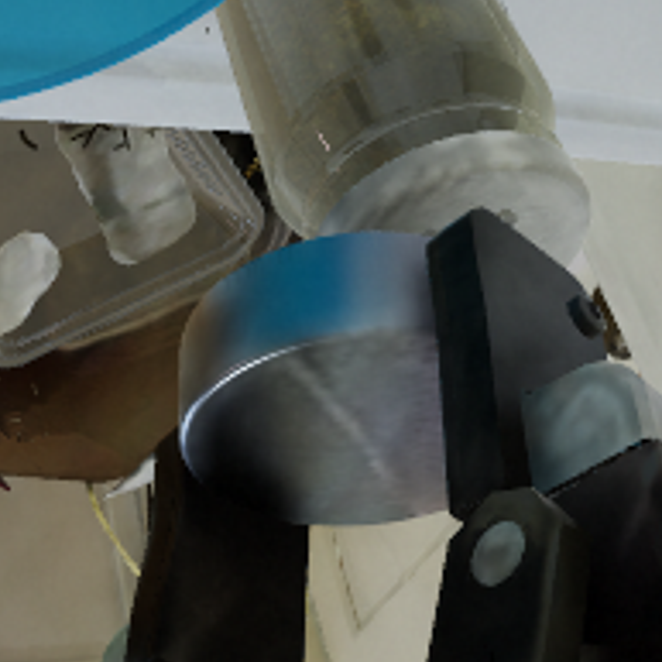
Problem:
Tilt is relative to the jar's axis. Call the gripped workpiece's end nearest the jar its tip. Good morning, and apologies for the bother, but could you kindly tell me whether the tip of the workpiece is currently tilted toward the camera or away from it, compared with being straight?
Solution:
Away
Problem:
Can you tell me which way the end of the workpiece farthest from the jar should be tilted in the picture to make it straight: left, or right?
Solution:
Right
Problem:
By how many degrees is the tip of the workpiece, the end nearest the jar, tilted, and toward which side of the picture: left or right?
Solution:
9° to the right
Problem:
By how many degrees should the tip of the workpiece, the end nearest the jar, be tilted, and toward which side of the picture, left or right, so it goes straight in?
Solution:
9° to the left
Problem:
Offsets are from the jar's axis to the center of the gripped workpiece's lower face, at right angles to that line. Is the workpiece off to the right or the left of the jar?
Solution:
It's off to the left.
